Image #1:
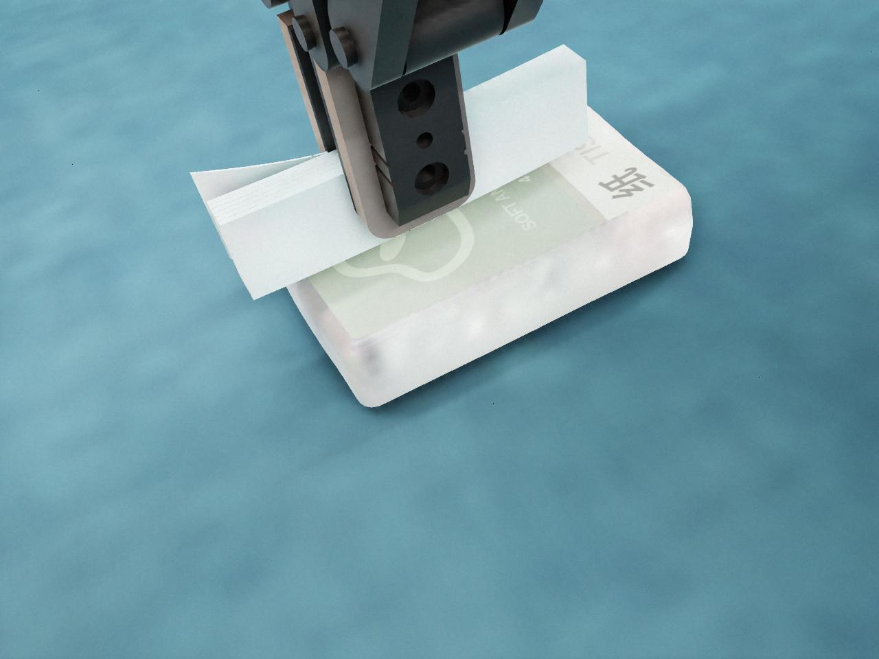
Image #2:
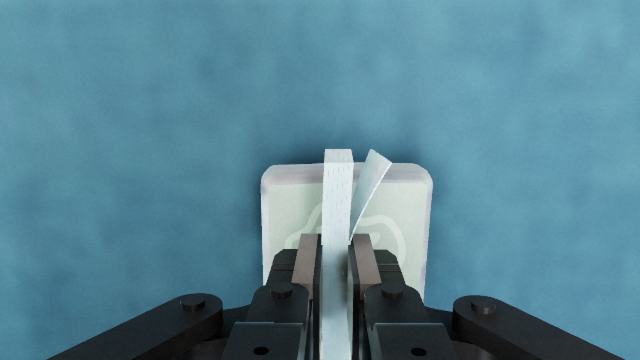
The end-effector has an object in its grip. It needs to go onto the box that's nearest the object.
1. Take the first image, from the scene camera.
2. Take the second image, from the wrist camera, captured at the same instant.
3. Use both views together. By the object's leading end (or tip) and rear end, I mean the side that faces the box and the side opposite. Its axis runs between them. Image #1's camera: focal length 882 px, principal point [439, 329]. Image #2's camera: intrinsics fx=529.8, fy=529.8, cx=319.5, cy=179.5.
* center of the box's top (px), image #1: [463, 191]
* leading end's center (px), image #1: [416, 204]
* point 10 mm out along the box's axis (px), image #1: [456, 151]
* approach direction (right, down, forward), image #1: [0.15, 0.68, 0.72]
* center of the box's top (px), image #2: [346, 290]
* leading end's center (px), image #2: [341, 264]
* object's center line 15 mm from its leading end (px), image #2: [343, 285]
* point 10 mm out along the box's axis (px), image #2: [348, 305]
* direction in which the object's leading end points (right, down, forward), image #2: [0.01, -0.25, 0.97]
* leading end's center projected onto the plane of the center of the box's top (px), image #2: [341, 259]
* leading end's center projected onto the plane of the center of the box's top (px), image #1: [419, 217]
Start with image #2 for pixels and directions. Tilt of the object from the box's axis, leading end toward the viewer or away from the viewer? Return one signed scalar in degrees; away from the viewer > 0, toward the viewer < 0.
+1
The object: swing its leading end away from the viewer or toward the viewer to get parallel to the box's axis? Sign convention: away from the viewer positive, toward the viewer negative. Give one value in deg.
-1
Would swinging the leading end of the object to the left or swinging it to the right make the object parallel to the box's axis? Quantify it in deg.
left, 1°
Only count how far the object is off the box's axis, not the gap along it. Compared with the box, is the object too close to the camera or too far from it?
Too close
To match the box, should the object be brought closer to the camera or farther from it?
Farther
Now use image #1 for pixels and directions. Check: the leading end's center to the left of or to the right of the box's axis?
left
